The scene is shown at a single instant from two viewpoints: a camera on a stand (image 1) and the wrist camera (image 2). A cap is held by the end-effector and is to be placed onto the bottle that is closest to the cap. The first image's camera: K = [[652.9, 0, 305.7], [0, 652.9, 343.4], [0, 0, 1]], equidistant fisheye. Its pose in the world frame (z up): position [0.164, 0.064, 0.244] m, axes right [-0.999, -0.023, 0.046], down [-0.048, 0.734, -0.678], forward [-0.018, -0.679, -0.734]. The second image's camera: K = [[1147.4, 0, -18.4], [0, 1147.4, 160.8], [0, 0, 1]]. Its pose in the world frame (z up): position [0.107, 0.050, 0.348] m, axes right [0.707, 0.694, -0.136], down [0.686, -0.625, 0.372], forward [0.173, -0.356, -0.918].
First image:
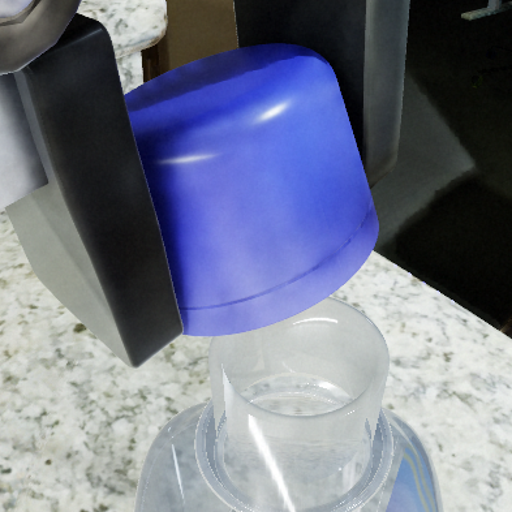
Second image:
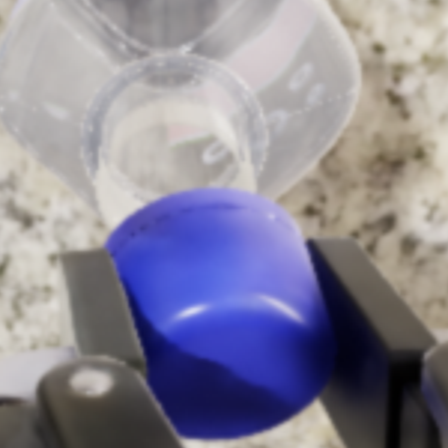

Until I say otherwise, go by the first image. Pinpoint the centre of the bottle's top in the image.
(299,352)
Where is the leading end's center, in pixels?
(256,253)
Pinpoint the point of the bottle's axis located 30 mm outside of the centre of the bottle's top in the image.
(310,166)
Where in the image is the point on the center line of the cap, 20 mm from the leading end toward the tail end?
(197,105)
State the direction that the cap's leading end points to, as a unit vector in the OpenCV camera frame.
[0.28, 0.73, 0.63]
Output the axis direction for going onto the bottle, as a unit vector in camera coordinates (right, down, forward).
[-0.05, 0.68, 0.73]
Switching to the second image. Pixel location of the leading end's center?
(199,264)
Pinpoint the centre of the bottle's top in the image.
(174,188)
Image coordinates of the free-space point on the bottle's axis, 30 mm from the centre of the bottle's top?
(178,276)
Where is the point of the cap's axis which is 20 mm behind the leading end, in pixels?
(225,369)
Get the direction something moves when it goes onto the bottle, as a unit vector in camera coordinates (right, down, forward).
[0.14, -0.37, 0.92]
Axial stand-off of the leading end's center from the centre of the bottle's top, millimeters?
16.7 mm
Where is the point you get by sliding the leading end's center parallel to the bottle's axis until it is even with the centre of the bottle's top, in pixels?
(195,217)
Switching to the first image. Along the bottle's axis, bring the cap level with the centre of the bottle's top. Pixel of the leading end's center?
(257,345)
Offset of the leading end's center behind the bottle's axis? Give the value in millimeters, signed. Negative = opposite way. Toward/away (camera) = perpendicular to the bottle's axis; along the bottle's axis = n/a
1.1
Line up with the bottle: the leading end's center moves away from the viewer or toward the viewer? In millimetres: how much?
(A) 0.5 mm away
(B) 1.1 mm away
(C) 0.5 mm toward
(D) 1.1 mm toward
D
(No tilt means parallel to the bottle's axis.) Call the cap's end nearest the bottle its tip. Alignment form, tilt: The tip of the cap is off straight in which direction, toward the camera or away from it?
The tip is off straight by 7° toward the camera.
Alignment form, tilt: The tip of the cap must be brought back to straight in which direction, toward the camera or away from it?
The tip must be brought back 7° away from the camera.
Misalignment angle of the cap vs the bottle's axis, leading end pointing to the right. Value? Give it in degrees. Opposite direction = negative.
19
